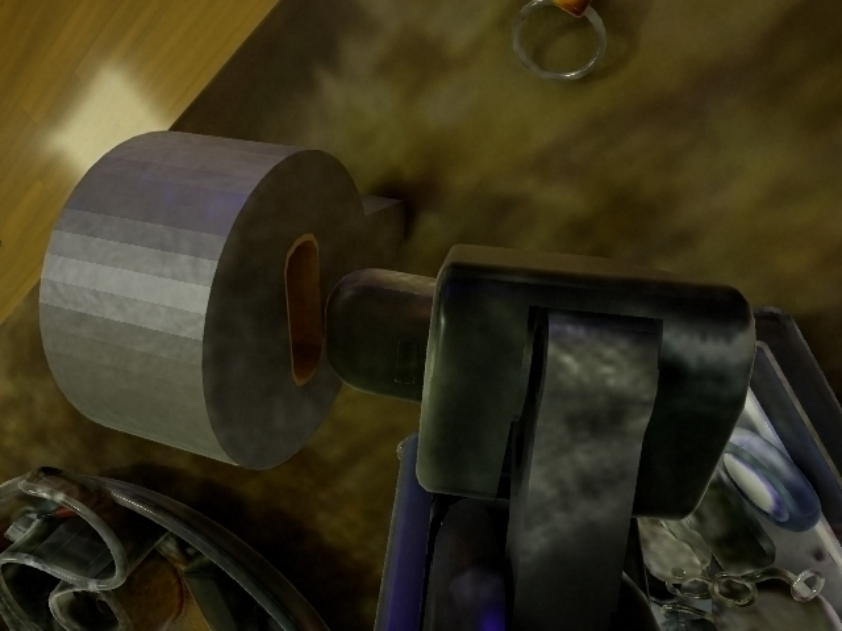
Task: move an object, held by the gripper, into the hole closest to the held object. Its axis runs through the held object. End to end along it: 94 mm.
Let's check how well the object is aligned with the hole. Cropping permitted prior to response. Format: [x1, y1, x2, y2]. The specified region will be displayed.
[210, 210, 450, 450]
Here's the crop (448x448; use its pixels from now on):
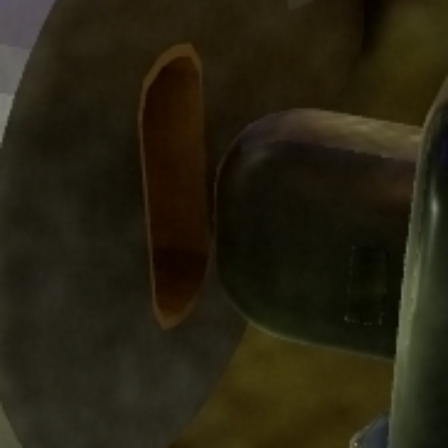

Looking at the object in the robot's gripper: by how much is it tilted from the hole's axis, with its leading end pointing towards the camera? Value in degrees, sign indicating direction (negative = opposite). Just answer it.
8

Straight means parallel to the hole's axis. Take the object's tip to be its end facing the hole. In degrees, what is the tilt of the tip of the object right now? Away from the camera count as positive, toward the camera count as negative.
-8°

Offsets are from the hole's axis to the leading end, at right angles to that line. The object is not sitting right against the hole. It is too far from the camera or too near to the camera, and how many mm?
Too far from the camera, by 7 mm.

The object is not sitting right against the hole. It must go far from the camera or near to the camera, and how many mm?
Near to the camera, by 7 mm.

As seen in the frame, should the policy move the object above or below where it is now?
Above

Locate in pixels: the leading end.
(217,212)

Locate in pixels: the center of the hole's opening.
(177,191)

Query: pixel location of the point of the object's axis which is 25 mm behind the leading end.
(384,244)

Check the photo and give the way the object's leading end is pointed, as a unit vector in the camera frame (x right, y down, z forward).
[-0.97, -0.18, 0.14]

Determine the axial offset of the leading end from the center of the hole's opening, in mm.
3 mm

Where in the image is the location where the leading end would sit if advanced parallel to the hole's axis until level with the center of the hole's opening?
(197,208)

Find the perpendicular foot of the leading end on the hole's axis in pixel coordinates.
(197,195)
